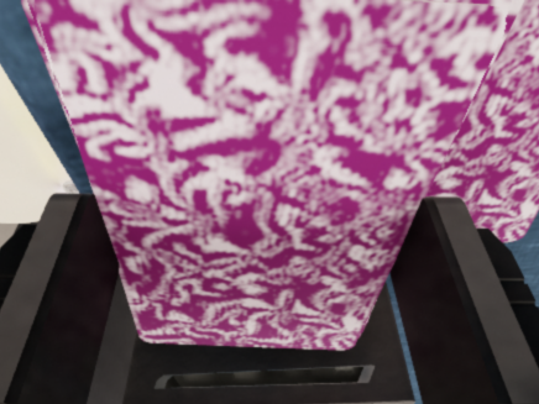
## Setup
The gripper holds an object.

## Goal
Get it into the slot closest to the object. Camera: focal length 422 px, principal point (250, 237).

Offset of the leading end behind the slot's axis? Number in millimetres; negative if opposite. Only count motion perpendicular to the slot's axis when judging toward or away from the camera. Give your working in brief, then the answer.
Leading end at (253, 342), slot at (262, 378)
Gap along the axis ≈ 18.8 mm
Pushed straight in, it lands at (261, 370)
Its miss has a component of 8.2 px away from the viewer
Scale that way ≈ 3.16 px/mm
Offset = 8.2 / 3.16 = 2.6 mm
Answer: 2.6

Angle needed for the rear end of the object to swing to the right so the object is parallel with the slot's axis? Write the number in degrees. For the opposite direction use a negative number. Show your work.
Leading end at (253, 342)
50 mm back along its center line: (257, 213)
If it were straight, that would be at (219, 219)
The difference has a component of 38.8 px to the right
At about 5.41 px/mm, that's 38.8 / 5.41 = 7.2 mm
Its rear end leans asin(7.2 / 50) = 8° that way, so its leading end points to the left
Answer: -8
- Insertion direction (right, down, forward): [0.13, 0.64, 0.75]
